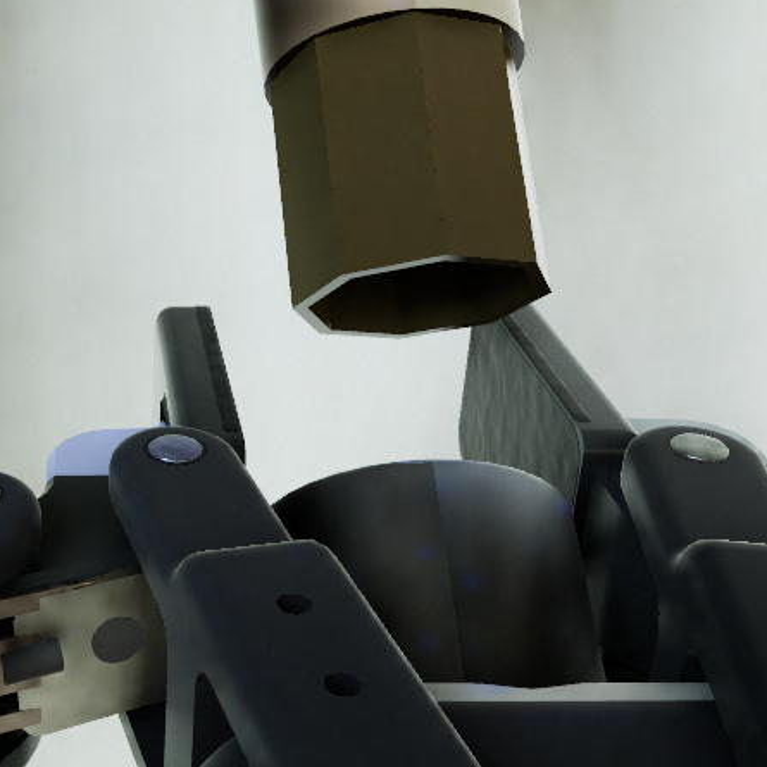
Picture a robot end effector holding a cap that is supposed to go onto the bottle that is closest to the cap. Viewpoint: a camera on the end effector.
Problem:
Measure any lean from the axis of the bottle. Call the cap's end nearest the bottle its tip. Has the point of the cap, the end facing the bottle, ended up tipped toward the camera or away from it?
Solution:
Away from it
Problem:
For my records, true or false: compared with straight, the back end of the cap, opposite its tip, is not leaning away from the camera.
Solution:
True
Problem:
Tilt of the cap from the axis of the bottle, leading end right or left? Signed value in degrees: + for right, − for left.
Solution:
-1
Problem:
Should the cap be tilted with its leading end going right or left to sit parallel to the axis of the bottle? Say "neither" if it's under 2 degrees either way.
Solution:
neither
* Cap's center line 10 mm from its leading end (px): (419, 617)
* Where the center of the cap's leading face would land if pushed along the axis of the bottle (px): (381, 317)
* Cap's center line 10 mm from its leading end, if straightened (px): (418, 622)
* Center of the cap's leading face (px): (406, 520)
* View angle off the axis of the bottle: 72 degrees
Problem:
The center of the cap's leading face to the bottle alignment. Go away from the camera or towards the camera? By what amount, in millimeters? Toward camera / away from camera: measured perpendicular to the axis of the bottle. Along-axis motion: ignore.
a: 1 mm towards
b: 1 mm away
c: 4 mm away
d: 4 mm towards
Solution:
d
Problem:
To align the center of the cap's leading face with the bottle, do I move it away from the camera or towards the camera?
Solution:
Towards
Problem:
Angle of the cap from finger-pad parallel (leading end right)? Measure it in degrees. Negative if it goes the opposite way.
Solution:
0
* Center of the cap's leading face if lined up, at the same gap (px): (448, 510)
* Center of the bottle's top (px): (421, 300)
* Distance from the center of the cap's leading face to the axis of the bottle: 6 mm
